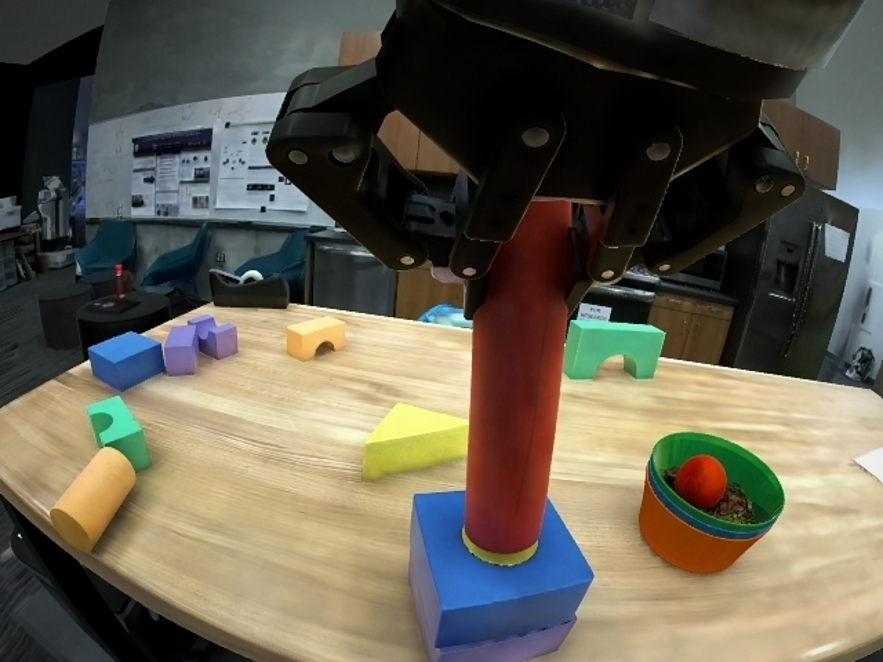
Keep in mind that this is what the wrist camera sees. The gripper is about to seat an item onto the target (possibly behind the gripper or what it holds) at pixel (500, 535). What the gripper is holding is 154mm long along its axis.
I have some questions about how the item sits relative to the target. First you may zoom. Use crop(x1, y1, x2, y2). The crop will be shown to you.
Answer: crop(340, 260, 710, 630)
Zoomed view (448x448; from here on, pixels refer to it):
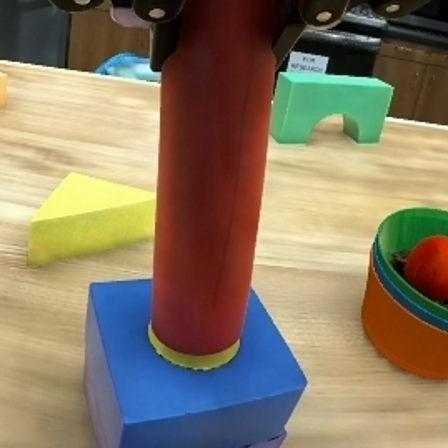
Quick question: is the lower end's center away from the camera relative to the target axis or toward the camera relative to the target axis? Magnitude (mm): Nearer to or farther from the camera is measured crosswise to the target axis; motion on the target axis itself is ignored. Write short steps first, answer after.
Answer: Lower end at [196, 324], target at [194, 333]
Gap along the axis ≈ 5.5 mm
Pushed straight on, it lands at [194, 333]
Its miss has a component of 0.4 px toward the camera
Scale that way ≈ 1.7 px/mm
Offset = 0.4 / 1.7 = 0.2 mm
Answer: Toward, 0.2 mm
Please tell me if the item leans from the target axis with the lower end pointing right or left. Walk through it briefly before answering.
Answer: Lower end at [196, 324]
50 mm back along its center line: [208, 220]
If it were straight, that would be at [222, 226]
The difference has a component of 15.5 px left
At about 2.82 px/mm, that's 15.5 / 2.82 = 5.5 mm
Its top leans asin(5.5 / 50) = 6° that way, so its lower end points right
Answer: Right
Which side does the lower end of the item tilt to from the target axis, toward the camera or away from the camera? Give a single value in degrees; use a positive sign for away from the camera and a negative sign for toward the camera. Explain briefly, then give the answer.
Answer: If it were straight, the item would be seen about 45° from end-on
It's seen about 48° from end-on
Its top leans 48 - 45 = 3° away from the camera, so its lower end points toward the camera
Answer: -3
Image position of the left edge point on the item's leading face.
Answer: [151, 317]
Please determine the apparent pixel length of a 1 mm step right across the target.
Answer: 2.4
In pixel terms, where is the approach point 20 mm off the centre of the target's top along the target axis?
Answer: [204, 299]
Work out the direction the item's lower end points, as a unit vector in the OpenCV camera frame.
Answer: [-0.01, 0.97, 0.26]
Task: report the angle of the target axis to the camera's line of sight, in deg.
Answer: 44 deg
